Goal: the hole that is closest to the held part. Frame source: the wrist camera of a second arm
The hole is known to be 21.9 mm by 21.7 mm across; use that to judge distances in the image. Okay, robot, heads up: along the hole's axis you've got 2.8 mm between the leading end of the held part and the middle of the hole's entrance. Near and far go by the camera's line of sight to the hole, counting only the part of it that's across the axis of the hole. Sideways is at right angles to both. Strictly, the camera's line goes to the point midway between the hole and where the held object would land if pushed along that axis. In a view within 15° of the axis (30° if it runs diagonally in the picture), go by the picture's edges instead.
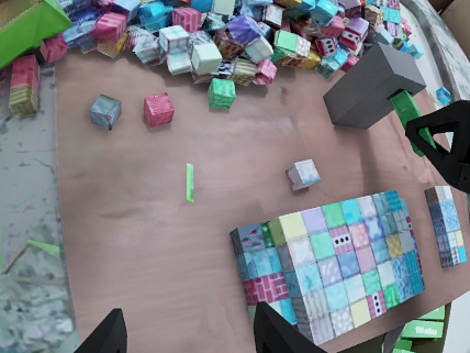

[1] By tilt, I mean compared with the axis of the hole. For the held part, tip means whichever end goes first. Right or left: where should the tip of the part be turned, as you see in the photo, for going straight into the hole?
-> right
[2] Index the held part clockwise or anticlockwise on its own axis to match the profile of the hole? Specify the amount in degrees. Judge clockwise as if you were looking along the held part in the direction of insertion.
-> Can't tell exactly from this view: somewhere between 0° and 28° anticlockwise. I'd look again from closer, or from another side.
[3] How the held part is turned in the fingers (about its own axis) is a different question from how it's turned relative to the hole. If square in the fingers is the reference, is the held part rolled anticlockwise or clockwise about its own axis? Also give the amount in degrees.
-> Can't tell exactly from this view: somewhere between 24° clockwise and 4° anticlockwise. I'd look again from closer, or from another side.
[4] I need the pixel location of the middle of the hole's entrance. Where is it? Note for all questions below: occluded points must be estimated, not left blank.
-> (399, 95)
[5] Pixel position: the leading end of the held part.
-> (401, 98)
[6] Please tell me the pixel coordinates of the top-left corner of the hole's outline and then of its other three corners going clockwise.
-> (385, 99), (399, 88), (413, 93), (399, 103)
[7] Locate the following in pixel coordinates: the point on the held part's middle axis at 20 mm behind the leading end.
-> (409, 114)
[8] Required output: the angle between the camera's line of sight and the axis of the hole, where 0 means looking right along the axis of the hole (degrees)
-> 63°
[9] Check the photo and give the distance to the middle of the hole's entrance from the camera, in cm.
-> 34.4 cm
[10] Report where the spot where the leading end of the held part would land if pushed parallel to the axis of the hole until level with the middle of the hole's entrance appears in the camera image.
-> (400, 95)
